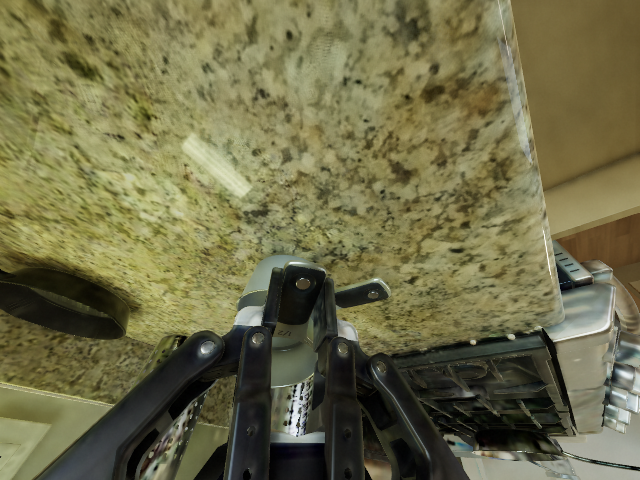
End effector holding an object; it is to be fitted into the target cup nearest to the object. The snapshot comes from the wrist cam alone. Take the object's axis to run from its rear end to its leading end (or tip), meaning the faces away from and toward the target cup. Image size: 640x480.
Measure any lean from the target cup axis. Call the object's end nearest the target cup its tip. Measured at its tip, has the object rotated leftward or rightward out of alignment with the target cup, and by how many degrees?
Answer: Leftward, 6°

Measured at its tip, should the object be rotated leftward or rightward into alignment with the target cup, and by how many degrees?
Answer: Rightward, 6°

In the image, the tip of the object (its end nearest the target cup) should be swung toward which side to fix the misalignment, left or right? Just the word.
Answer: right

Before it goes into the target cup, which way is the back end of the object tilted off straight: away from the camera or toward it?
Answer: The back end is tilted 15° toward the camera.

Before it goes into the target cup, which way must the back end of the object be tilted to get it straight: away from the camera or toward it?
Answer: The back end must be tilted 15° away from the camera.
